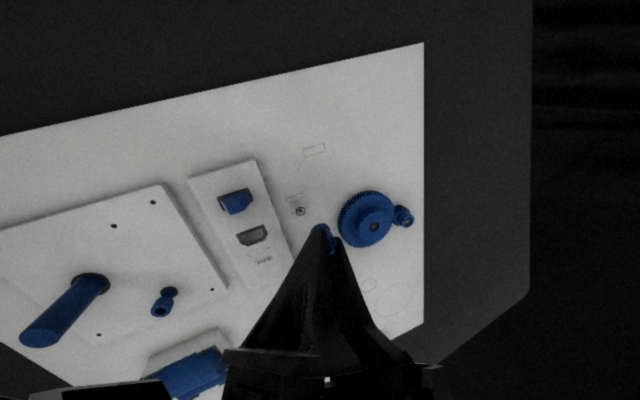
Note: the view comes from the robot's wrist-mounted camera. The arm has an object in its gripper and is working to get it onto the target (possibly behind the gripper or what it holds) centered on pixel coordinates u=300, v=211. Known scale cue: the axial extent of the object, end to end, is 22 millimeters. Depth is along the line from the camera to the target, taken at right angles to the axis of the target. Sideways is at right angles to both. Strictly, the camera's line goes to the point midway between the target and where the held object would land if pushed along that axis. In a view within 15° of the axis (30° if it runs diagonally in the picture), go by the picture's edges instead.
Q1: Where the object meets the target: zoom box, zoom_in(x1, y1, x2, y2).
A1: zoom_in(260, 180, 360, 280)
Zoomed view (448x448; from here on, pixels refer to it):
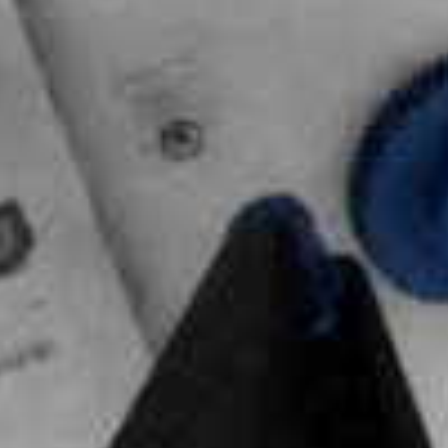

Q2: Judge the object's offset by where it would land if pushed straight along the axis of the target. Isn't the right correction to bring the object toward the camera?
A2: Yes

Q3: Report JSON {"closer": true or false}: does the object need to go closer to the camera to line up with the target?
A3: {"closer": true}

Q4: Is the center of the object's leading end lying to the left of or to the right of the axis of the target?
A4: right

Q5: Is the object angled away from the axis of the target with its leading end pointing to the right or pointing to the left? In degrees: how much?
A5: 0°

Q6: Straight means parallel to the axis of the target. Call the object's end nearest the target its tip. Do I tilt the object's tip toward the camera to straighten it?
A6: No.

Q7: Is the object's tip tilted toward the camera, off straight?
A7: Yes.

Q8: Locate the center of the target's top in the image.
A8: (182, 142)

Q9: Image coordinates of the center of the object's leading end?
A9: (265, 228)

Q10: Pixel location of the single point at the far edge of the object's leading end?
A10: (280, 255)

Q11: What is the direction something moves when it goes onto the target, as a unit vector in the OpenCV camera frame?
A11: [-0.30, -0.36, 0.88]

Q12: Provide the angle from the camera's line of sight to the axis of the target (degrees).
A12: 28°

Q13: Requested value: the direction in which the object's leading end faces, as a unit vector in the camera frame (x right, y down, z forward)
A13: [-0.38, -0.50, 0.77]

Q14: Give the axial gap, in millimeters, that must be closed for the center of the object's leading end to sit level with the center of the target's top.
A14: 29.2 mm

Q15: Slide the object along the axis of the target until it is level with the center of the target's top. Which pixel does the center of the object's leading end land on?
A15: (219, 152)

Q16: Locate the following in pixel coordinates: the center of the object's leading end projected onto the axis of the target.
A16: (222, 217)
